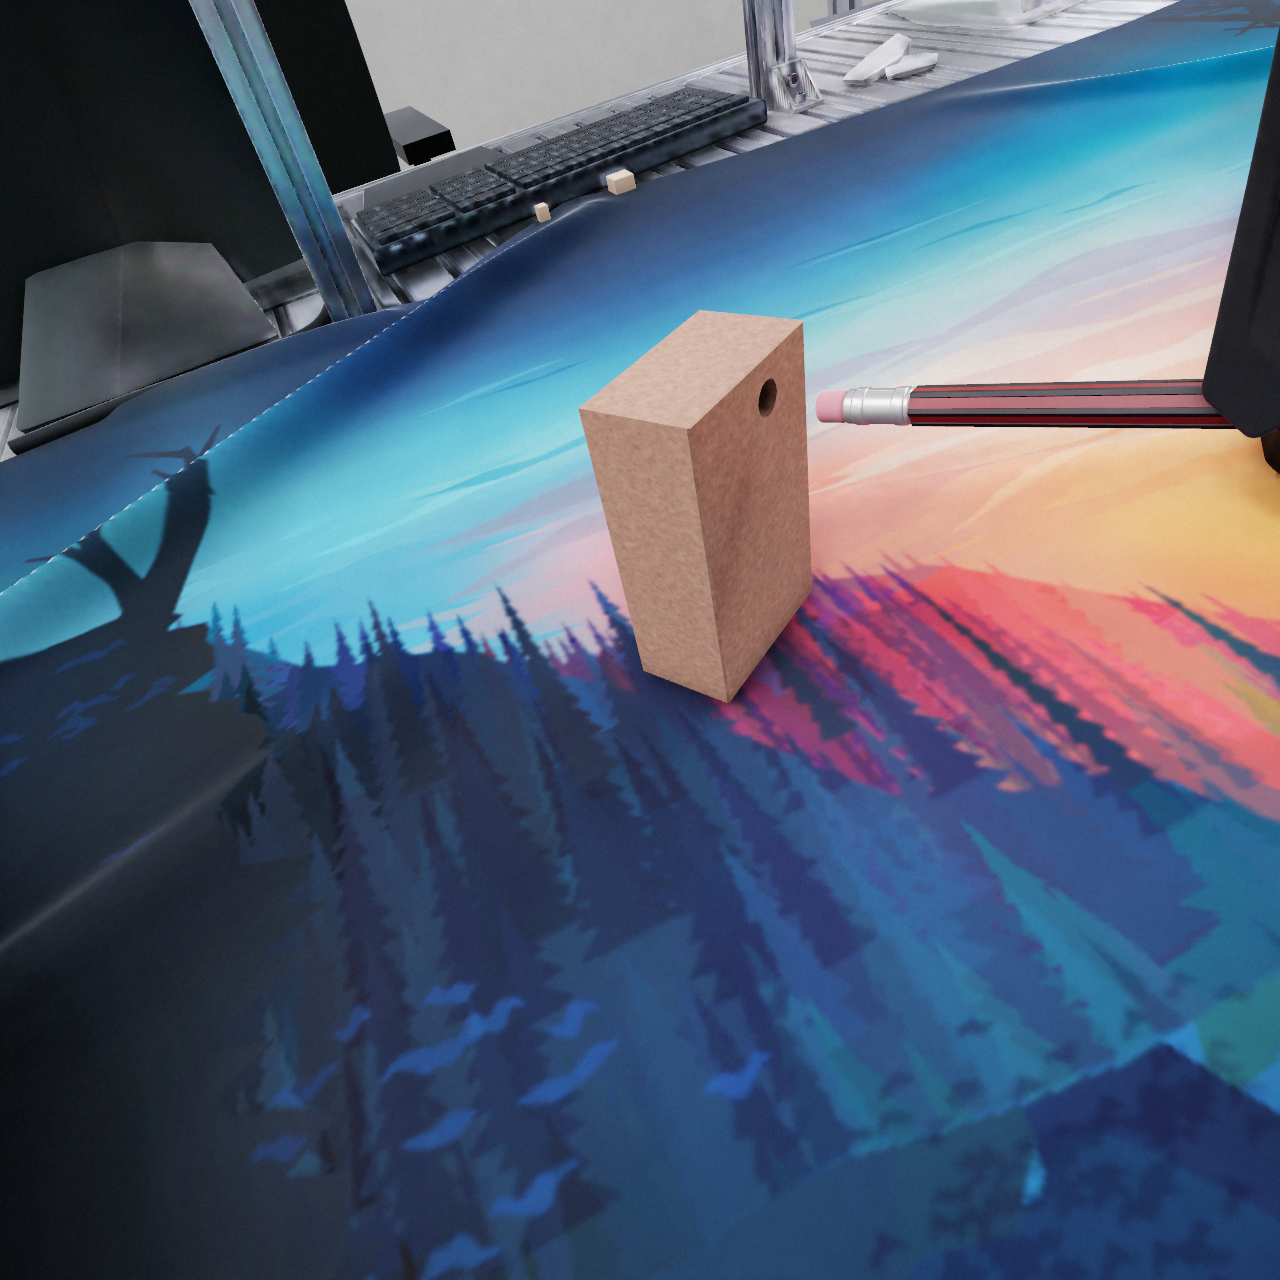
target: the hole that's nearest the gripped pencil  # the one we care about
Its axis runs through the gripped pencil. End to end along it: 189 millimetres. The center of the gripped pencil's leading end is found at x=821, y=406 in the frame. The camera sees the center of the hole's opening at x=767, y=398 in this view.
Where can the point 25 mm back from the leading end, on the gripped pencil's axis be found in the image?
x=928, y=405
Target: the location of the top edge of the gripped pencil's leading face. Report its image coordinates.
x=822, y=390
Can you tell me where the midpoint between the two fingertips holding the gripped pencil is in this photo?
x=1229, y=400
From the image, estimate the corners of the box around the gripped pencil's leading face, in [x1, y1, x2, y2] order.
[813, 390, 828, 422]
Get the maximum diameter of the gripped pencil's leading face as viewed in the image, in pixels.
32
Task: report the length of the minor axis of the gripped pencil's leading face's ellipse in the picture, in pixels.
14
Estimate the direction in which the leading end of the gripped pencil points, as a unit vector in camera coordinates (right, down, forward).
[-0.77, -0.17, 0.61]
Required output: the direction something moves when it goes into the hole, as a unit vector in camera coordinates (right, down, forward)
[-0.81, -0.29, 0.51]
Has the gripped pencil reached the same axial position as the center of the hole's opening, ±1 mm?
No
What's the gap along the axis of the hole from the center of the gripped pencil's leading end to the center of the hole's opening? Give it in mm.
15.4 mm
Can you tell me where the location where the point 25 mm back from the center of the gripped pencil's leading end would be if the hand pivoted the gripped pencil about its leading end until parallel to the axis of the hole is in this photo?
x=928, y=423
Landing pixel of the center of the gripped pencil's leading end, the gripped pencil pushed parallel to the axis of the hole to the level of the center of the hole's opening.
x=762, y=397
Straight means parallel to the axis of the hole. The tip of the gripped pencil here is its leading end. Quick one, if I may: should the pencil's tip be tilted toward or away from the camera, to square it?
Toward
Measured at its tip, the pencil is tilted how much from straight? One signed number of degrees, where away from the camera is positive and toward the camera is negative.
+5°
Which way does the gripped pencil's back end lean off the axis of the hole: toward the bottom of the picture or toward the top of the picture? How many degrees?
8 degrees up
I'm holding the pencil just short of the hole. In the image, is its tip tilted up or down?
Down
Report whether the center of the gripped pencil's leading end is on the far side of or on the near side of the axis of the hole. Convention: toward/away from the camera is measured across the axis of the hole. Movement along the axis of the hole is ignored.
Near side
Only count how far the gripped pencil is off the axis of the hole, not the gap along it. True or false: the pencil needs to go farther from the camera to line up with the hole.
True
